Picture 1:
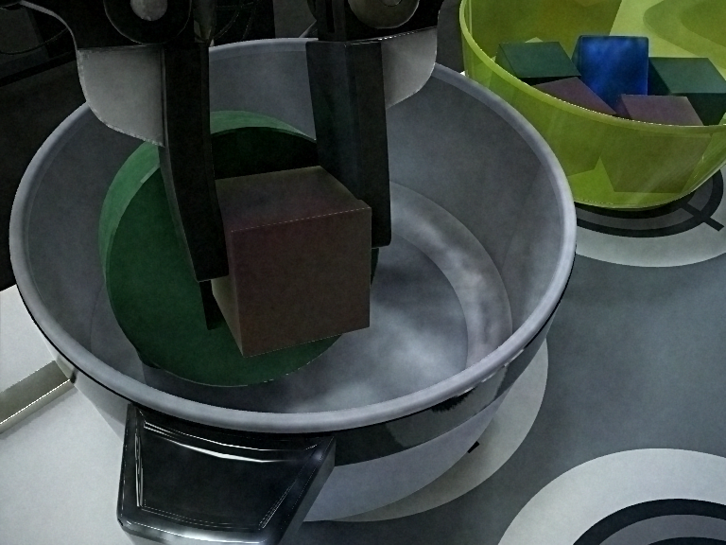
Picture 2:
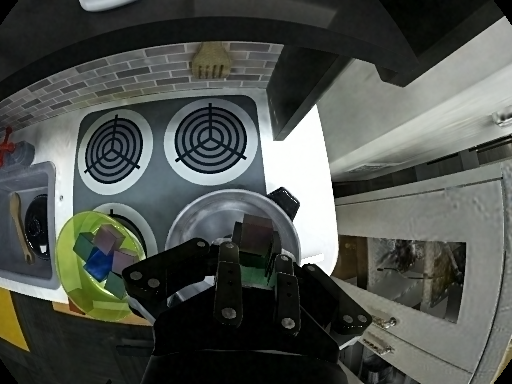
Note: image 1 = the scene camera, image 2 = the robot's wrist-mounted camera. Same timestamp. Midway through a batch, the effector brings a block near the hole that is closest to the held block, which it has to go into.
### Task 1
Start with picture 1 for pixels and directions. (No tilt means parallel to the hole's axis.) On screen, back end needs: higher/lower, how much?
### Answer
Higher, 3°
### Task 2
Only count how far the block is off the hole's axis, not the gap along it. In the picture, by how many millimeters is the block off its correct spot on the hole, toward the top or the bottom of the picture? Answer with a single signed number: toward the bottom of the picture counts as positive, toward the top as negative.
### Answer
-12 mm
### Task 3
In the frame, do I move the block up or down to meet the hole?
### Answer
down
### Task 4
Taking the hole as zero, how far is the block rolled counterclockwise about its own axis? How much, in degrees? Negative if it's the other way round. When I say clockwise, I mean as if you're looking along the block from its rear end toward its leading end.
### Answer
-1
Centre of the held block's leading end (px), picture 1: (265, 230)
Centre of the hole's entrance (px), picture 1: (255, 267)
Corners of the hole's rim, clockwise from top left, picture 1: (189, 225), (304, 203), (312, 304), (207, 330)
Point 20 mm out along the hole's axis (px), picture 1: (283, 304)
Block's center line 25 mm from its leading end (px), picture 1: (306, 283)
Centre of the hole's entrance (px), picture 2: (251, 248)
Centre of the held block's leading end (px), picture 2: (251, 247)
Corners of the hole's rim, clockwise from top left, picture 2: (239, 239), (264, 244), (265, 257), (237, 252)
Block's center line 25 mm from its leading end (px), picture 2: (258, 220)
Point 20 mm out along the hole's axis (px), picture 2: (256, 229)
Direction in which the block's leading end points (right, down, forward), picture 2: [-0.21, 0.96, 0.18]
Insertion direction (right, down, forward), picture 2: [-0.20, 0.95, 0.24]
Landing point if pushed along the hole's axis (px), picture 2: (250, 254)
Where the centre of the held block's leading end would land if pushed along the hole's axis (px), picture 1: (255, 218)
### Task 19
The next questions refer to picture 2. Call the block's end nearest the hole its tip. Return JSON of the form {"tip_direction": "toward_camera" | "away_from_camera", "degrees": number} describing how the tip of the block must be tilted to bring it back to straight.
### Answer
{"tip_direction": "away_from_camera", "degrees": 3}
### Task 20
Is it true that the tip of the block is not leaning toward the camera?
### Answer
No
